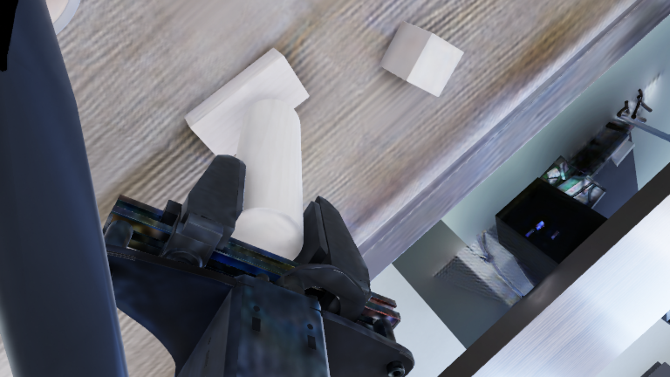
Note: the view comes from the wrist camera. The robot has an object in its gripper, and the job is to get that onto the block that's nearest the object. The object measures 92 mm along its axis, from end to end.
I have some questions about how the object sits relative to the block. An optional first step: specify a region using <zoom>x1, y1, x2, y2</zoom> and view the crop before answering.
<zoom>100, 0, 460, 360</zoom>
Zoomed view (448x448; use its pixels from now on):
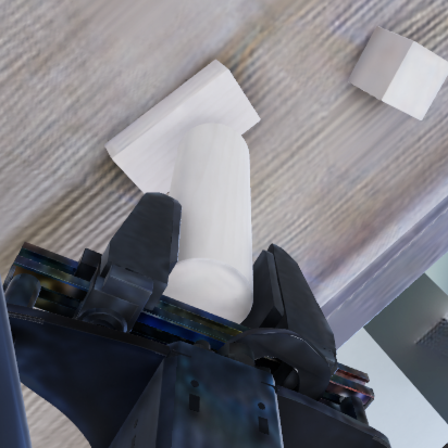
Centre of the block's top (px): (189, 138)
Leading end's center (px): (213, 156)
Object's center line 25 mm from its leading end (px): (211, 186)
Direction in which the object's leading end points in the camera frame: [-0.07, -0.56, 0.82]
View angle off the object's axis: 27°
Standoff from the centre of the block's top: 15 mm
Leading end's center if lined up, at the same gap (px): (201, 151)
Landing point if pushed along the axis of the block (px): (201, 142)

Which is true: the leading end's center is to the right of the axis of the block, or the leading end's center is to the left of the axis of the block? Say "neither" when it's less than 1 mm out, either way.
Right

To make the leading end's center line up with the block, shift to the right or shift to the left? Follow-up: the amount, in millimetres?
5 mm left

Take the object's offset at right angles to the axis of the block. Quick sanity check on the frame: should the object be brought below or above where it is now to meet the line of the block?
Above

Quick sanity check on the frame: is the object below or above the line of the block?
Below

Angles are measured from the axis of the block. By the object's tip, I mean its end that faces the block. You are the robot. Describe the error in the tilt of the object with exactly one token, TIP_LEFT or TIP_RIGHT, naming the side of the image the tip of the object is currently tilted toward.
TIP_RIGHT

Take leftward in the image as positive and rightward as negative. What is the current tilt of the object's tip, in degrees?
-23°
